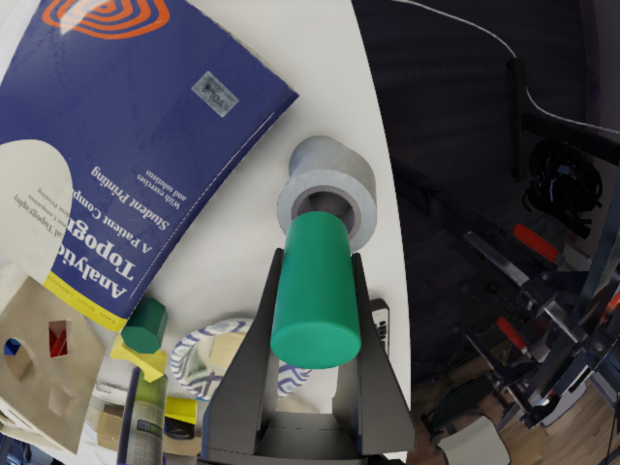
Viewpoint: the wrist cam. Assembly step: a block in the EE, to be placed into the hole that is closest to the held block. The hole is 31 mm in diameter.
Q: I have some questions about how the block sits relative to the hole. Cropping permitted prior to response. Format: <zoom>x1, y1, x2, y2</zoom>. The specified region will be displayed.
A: <zoom>170, 140, 450, 420</zoom>
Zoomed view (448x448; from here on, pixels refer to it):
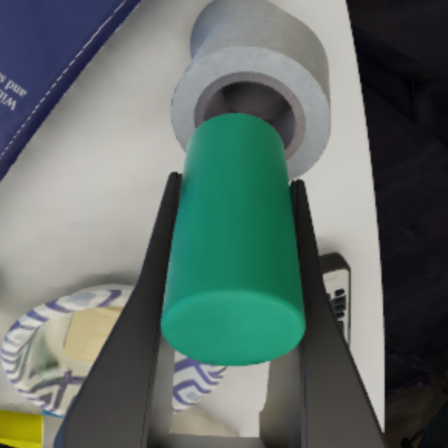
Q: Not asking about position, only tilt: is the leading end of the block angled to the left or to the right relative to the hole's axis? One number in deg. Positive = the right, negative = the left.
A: -9.3
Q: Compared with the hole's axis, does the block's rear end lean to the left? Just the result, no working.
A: no
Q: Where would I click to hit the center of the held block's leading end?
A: [235, 153]
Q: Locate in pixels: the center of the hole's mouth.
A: [249, 124]
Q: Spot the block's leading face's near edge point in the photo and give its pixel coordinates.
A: [246, 112]
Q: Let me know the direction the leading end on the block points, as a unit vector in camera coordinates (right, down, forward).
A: [0.02, -0.57, 0.82]
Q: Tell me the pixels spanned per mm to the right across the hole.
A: 3.0
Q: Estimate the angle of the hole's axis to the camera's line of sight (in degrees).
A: 31.3
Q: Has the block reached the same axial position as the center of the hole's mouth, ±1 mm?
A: no
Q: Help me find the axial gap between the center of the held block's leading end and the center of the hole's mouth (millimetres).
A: 18
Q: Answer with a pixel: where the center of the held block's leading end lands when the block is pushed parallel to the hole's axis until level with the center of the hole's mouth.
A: [244, 123]
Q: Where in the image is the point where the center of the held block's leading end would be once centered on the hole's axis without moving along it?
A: [240, 154]
